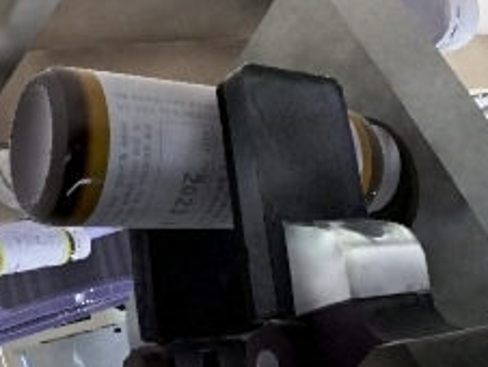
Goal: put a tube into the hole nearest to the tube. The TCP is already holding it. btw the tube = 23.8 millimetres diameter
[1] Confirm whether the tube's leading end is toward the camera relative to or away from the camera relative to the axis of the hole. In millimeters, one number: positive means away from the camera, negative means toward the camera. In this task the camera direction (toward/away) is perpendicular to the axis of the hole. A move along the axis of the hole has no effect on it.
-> -6
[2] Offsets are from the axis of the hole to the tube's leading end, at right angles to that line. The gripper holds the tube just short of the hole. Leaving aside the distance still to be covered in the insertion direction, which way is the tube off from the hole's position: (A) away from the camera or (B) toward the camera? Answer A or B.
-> B
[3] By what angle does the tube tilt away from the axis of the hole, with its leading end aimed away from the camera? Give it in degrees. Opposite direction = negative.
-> 2
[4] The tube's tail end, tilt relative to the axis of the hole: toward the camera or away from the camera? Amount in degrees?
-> toward, 2°
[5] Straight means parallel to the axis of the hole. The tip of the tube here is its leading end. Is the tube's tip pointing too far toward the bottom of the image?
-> Yes
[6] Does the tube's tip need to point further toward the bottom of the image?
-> No
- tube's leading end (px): (367, 168)
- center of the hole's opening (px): (367, 183)
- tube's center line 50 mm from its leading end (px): (152, 153)
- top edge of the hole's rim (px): (354, 127)
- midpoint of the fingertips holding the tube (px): (226, 116)
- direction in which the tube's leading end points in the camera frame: [0.78, 0.06, 0.62]
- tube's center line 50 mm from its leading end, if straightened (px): (153, 211)
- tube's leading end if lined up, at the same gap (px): (350, 187)
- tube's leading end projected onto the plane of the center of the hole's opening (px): (384, 164)
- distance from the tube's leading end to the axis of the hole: 7 mm
